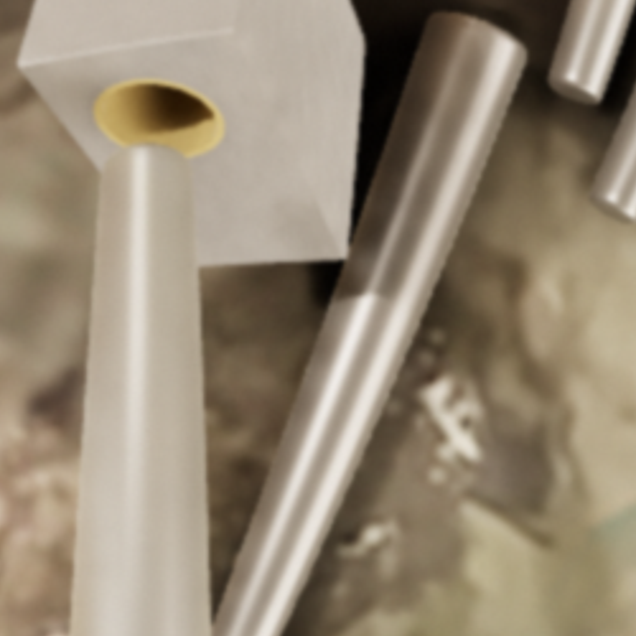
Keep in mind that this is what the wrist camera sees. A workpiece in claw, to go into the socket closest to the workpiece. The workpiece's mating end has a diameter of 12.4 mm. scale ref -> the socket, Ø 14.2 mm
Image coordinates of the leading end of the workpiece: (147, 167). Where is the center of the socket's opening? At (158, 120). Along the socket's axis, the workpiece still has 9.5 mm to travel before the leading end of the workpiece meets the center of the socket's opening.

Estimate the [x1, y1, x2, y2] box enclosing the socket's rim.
[100, 83, 217, 154]

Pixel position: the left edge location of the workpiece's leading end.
(101, 163)

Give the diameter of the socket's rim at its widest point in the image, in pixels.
118 px

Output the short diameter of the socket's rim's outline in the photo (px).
68 px

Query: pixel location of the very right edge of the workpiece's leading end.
(193, 171)

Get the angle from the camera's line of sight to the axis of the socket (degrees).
53°

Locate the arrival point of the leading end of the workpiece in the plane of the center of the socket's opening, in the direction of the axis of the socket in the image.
(160, 103)

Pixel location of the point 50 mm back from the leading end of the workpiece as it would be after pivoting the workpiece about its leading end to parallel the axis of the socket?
(66, 593)

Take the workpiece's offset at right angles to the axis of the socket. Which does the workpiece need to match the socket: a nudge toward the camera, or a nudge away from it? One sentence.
It needs a nudge away from the camera.

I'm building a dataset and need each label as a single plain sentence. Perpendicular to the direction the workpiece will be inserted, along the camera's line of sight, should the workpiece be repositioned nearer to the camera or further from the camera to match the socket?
It should be repositioned further from the camera.

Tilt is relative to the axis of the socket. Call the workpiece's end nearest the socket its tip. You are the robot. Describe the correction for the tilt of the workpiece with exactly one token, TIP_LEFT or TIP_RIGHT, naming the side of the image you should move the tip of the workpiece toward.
TIP_RIGHT

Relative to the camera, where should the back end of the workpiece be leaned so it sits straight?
Away from the camera

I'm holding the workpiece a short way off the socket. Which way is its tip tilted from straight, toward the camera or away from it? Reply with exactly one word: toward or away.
away
